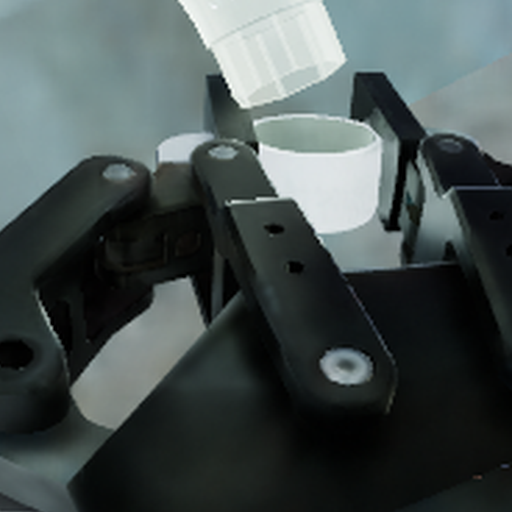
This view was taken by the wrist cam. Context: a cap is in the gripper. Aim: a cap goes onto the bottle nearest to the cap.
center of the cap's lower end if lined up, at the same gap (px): [311, 133]
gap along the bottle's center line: 12 mm
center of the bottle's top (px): [290, 82]

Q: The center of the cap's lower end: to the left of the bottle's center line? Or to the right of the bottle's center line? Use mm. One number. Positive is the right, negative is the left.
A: 0

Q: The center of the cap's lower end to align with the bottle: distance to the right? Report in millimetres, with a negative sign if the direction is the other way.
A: 0

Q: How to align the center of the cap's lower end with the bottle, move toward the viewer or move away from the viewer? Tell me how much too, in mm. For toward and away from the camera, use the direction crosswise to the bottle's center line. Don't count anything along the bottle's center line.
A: Can't tell exactly from this view: somewhere between 2 mm toward and 11 mm away. I'd look again from closer, or from another side.
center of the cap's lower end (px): [311, 133]

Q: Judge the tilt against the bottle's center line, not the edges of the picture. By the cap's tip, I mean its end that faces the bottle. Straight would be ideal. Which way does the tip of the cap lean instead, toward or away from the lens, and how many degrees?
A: Toward the lens, 3°

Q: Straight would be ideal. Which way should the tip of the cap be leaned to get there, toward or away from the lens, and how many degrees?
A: Away from the lens, 3°
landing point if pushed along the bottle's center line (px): [290, 82]
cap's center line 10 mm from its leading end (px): [309, 178]

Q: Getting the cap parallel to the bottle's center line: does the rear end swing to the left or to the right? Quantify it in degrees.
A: 24 deg right

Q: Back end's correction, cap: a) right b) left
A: a
